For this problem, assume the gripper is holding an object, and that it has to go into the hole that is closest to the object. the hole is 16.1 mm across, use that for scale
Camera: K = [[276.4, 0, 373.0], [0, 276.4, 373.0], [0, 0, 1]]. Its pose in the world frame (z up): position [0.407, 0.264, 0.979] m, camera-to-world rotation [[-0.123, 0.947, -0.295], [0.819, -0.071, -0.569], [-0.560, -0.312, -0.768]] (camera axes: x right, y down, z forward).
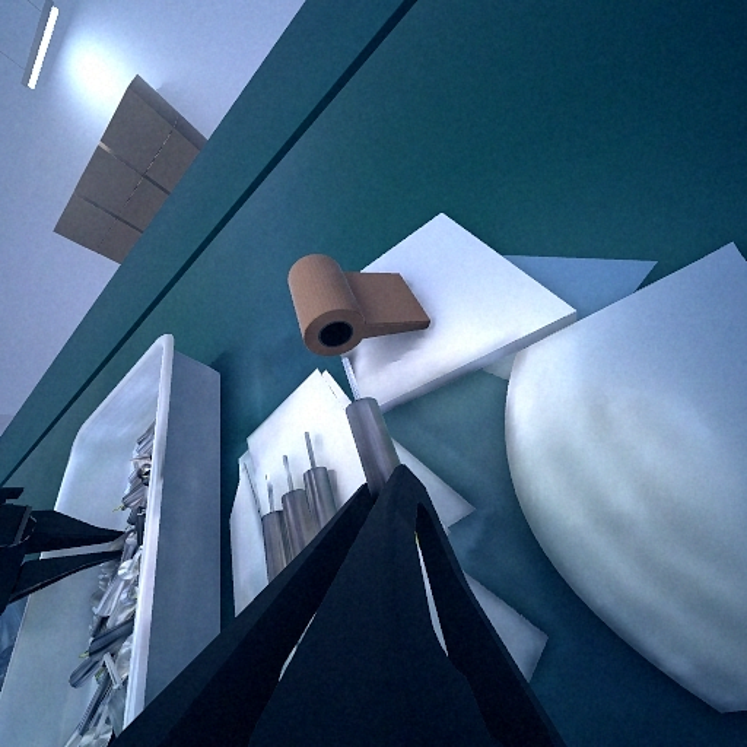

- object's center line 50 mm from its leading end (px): (378, 457)
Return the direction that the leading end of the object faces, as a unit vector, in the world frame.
[-0.87, -0.50, 0.03]
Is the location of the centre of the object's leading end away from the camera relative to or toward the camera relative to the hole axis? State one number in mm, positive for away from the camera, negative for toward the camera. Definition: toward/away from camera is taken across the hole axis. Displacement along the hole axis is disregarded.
2.2
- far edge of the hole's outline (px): (339, 344)
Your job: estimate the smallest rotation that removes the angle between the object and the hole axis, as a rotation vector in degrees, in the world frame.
[1, -1, 2]
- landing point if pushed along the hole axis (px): (337, 337)
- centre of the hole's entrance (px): (336, 334)
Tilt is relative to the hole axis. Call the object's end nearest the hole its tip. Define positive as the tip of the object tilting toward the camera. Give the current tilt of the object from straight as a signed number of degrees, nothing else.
2
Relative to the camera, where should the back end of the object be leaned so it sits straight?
Toward the camera
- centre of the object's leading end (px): (345, 359)
